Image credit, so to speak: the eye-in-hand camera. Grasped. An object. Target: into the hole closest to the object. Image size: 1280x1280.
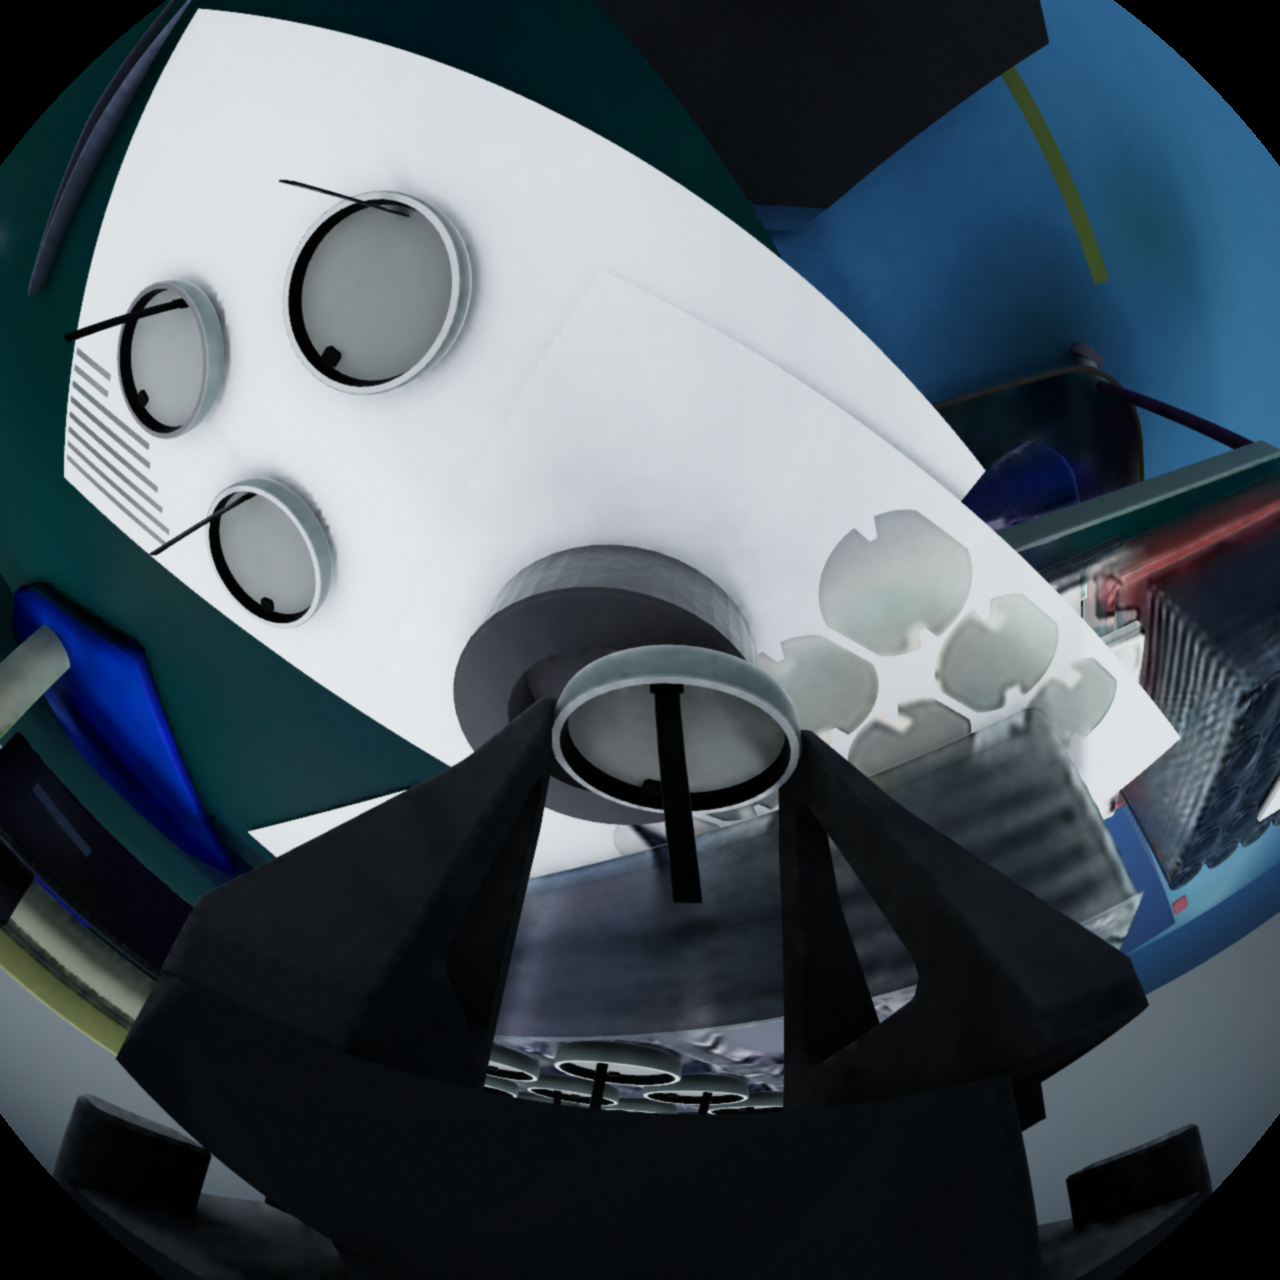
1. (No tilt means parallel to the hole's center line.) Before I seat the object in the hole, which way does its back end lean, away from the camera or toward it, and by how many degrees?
Away from the camera, by 11 degrees.
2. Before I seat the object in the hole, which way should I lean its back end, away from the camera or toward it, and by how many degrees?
Toward the camera, by 11 degrees.
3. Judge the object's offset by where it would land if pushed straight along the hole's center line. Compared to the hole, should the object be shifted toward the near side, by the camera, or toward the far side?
Toward the far side, 22 mm.
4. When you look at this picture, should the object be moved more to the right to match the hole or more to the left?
left
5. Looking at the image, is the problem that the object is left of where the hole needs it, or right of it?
It's right of it.
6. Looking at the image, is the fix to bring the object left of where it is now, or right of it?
The fix is to bring it left.
